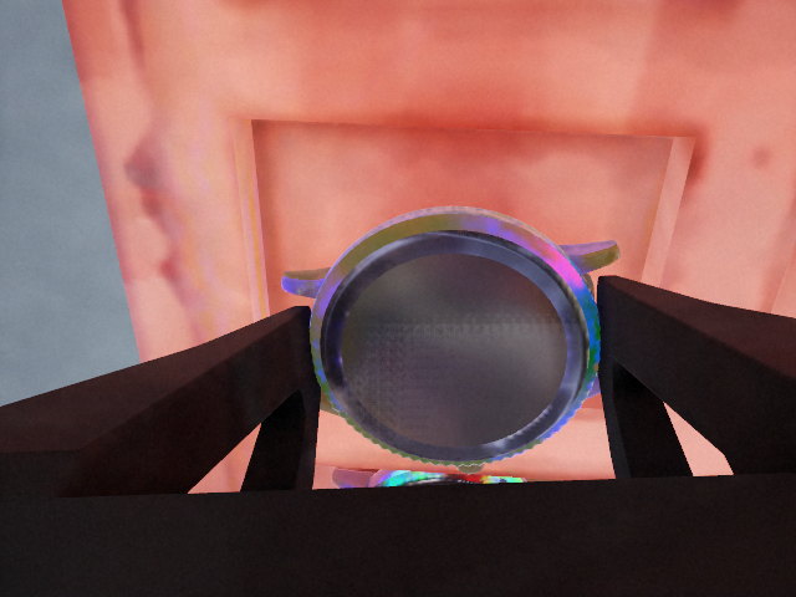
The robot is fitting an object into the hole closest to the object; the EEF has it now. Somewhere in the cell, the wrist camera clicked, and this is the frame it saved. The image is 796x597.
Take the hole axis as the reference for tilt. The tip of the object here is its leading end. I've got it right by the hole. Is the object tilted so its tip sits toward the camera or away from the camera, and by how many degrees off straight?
Tip away from the camera, 11°
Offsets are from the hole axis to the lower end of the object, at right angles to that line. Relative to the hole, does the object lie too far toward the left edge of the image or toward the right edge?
It lies too far toward the right edge.
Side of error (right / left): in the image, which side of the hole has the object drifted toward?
Right
